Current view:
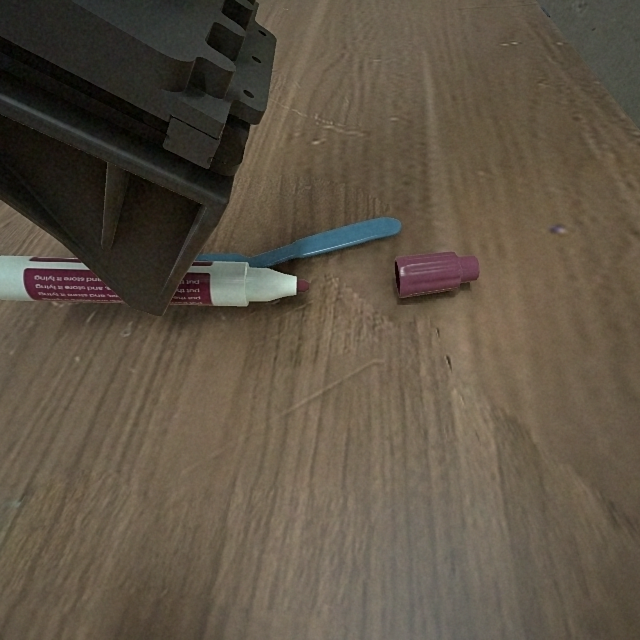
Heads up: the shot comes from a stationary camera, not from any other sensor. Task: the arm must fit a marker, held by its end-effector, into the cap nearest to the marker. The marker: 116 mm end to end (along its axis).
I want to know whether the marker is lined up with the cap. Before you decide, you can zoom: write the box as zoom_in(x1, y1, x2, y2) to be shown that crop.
zoom_in(210, 160, 430, 380)
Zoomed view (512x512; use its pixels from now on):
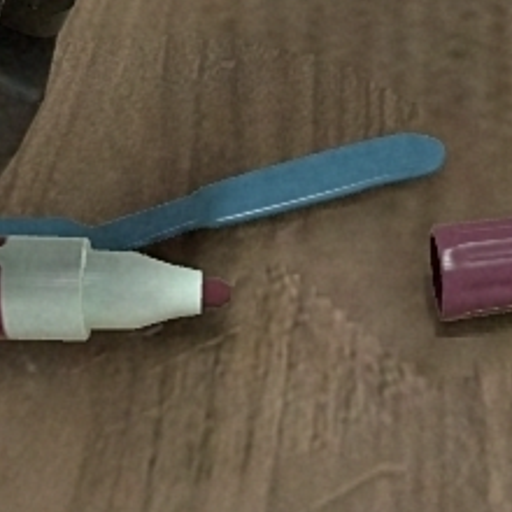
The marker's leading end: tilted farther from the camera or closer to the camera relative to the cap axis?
Farther
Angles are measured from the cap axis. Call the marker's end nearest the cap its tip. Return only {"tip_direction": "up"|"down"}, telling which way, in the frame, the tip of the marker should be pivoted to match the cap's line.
{"tip_direction": "up"}
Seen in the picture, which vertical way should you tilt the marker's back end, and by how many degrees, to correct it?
Down, 9°
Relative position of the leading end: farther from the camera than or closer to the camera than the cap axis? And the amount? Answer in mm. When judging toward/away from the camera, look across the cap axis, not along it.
Hard to tell from this view: somewhere between 21 mm closer and 5 mm closer. A closer look or another angle would help.
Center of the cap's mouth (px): (436, 273)
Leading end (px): (230, 293)
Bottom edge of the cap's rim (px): (441, 314)
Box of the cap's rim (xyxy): [430, 233, 443, 314]
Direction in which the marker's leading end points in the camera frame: [1.00, 0.02, 0.07]
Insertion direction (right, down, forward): [0.99, -0.12, -0.09]
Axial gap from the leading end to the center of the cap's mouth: 36 mm
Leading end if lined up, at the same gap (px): (235, 299)
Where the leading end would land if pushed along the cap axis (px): (440, 266)
